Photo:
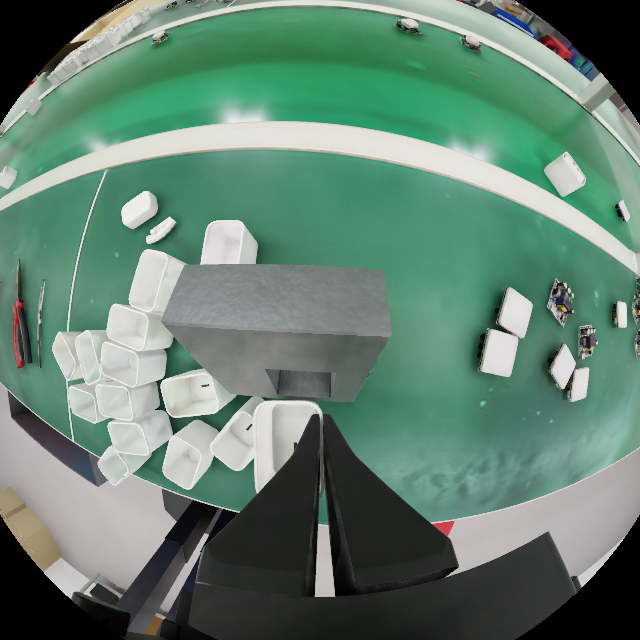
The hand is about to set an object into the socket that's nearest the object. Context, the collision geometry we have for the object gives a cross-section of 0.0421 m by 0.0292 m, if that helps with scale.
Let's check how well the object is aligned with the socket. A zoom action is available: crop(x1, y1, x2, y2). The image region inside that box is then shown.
crop(220, 320, 390, 490)
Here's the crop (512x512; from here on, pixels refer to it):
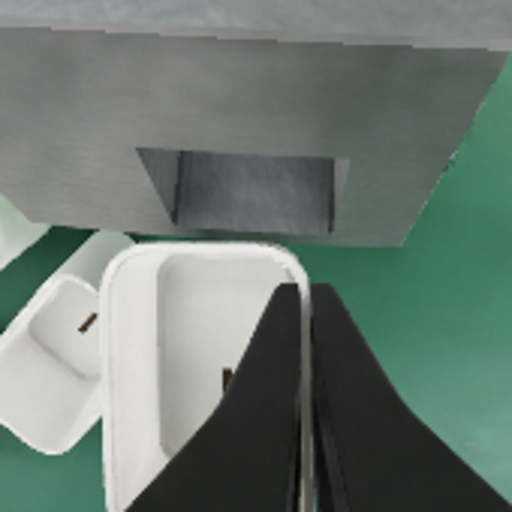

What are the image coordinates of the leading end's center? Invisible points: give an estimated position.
[216, 242]

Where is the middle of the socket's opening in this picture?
[247, 198]

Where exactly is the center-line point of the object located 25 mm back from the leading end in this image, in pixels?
[218, 391]

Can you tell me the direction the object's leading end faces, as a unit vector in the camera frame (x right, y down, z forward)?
[-0.02, -0.95, 0.30]

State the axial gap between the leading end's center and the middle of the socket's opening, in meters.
0.0079 m

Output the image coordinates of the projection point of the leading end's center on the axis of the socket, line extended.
[244, 244]

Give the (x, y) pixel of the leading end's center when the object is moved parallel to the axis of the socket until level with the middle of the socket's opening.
[220, 196]

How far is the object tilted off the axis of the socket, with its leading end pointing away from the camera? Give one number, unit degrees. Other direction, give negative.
-14

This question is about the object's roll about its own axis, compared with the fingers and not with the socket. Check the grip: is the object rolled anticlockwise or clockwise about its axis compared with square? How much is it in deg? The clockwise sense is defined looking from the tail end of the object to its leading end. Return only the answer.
0 degrees

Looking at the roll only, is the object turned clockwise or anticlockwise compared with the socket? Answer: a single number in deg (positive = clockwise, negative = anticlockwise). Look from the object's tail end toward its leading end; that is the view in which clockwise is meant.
0

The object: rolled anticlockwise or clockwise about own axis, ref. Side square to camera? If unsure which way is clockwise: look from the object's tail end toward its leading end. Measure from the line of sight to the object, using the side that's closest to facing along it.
anticlockwise

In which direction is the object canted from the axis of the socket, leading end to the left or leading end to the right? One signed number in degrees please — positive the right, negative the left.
-5

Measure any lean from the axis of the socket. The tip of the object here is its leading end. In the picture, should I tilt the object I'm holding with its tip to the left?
No
